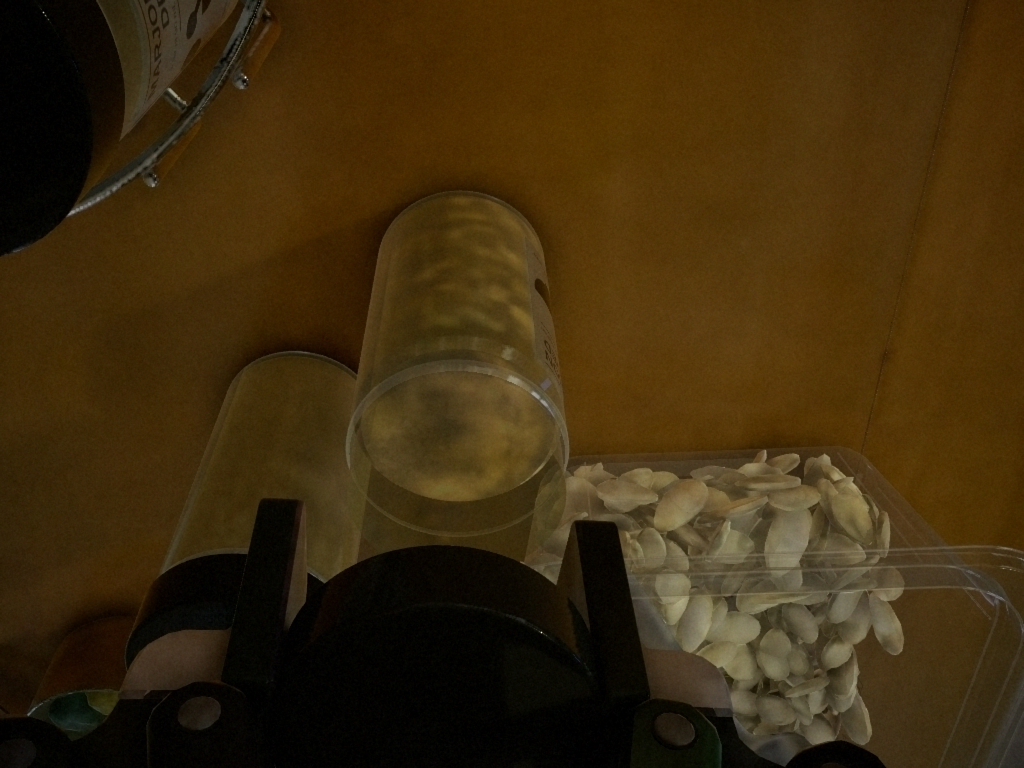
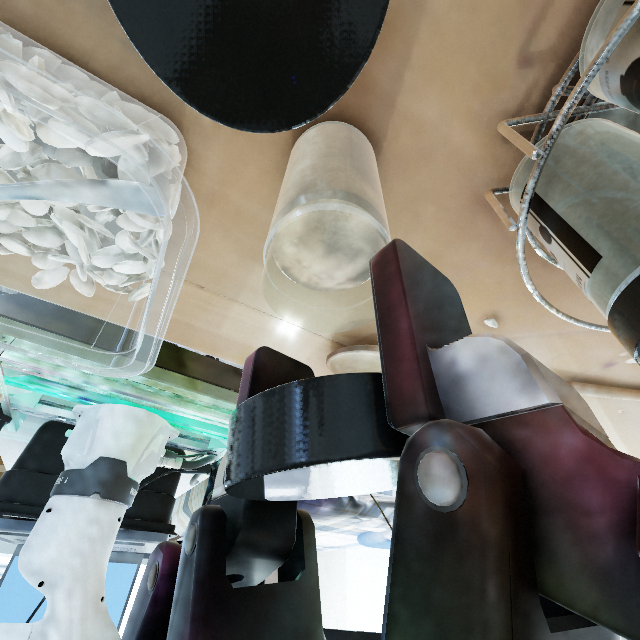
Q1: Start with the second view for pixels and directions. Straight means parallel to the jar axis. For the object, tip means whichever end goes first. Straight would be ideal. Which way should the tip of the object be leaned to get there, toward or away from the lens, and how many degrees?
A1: Away from the lens, 7°
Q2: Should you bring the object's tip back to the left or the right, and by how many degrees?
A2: The right, 7°
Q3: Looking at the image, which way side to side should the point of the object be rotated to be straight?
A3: Right
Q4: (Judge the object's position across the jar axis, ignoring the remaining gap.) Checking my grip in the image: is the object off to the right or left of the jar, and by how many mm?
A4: Right, 3.3 mm
